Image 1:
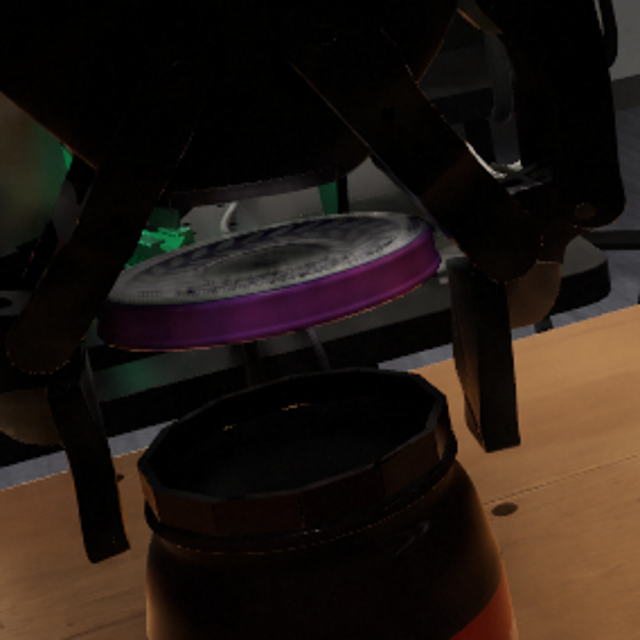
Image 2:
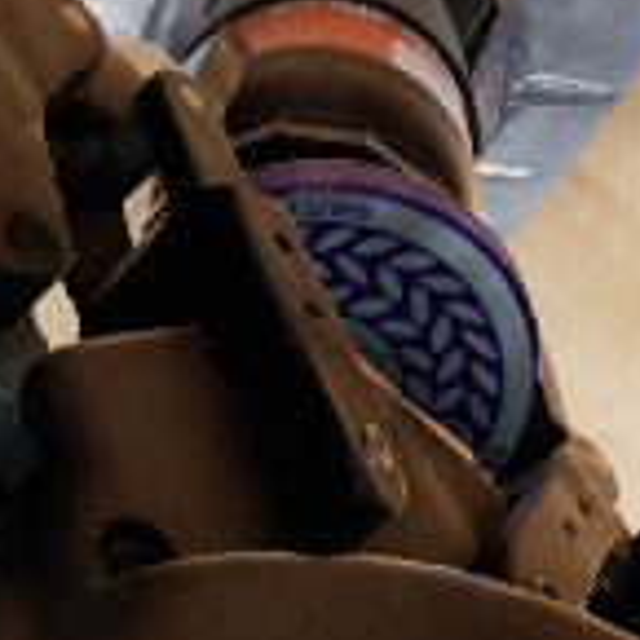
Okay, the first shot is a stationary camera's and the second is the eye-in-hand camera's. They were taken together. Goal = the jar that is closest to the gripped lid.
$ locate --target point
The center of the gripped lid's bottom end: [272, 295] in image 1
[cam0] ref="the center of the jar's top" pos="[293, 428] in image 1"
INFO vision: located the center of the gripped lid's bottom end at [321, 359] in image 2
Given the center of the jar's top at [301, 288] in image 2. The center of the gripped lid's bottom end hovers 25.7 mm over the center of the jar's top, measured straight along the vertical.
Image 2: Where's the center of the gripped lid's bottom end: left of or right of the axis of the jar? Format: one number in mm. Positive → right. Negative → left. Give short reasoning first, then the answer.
Leading end at [321, 359], jar at [301, 288]
Gap along the axis ≈ 25.7 mm
Pushed straight on, it lands at [327, 276]
Its miss has a component of 25.2 px right
Scale that way ≈ 5.52 px/mm
Offset = 25.2 / 5.52 = 4.6 mm
So: 4.6

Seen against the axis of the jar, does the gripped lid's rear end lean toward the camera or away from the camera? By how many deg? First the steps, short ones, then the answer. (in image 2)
Leading end at [321, 359]
10 mm back along its center line: [322, 396]
If it were straight, that would be at [318, 399]
The difference has a component of 3.2 px toward the camera
At about 5.57 px/mm, that's 3.2 / 5.57 = 0.6 mm
Its rear end leans asin(0.6 / 10) = 3° that way, so its leading end points away from the camera
So: toward, 3 deg

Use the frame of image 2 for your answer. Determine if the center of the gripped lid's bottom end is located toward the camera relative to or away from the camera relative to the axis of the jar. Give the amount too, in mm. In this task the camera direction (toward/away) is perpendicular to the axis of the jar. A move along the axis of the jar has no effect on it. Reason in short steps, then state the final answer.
Image 2: leading end at [321, 359], jar at [301, 288]
Image 1: leading end at [272, 295], jar at [293, 428]
Let g be the gap along the axis, d the offset away from image 2's camera, and s the offset to the right in image 2
s ≈ 4.6 mm
In image 2 it looks 10.6 mm out along the axis: 0.52 g + 0.86 d - 0.02 s = 10.6
In image 1 it looks 25.9 mm out along the axis: 0.93 g - 0.27 d + 0.26 s = 25.9
Solving: g = 25.7 mm, d = -3.1 mm
So: toward, 3.1 mm

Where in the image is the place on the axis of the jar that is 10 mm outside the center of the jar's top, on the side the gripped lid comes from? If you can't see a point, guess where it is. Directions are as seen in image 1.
[283, 381]

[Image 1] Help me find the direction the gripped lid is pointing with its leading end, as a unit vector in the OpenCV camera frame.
[0.17, 0.98, 0.14]

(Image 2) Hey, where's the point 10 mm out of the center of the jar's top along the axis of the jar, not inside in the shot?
[297, 318]

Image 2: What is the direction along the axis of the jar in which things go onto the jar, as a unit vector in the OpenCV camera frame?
[0.03, -0.41, 0.91]

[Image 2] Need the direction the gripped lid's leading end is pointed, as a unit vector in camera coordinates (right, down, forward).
[-0.03, -0.36, 0.93]

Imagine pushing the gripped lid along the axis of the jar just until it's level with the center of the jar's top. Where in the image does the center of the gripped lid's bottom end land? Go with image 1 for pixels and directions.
[297, 417]

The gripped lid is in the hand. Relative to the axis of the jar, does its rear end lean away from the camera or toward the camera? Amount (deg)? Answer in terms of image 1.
away, 5 deg

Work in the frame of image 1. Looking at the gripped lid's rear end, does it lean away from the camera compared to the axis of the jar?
yes
